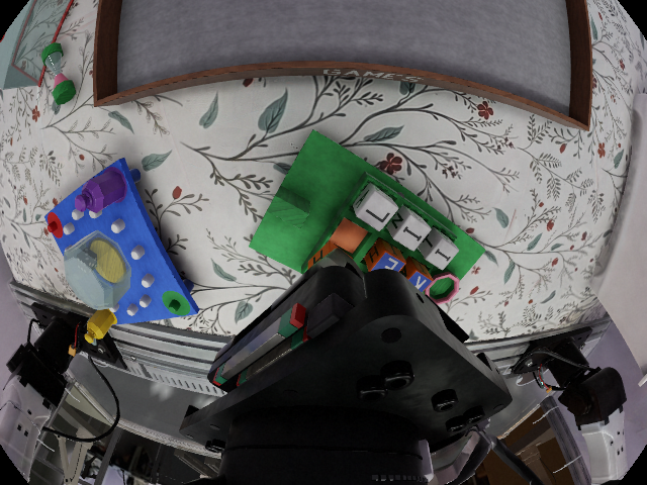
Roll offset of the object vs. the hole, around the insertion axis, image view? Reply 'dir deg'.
cw 10
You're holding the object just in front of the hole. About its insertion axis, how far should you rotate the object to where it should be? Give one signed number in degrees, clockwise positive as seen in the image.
-10°
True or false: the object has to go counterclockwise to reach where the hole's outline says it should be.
True.
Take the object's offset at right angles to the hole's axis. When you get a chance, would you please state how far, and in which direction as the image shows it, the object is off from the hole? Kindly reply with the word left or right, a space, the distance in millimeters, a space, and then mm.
left 13.9 mm
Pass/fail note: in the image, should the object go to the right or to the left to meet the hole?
To the right
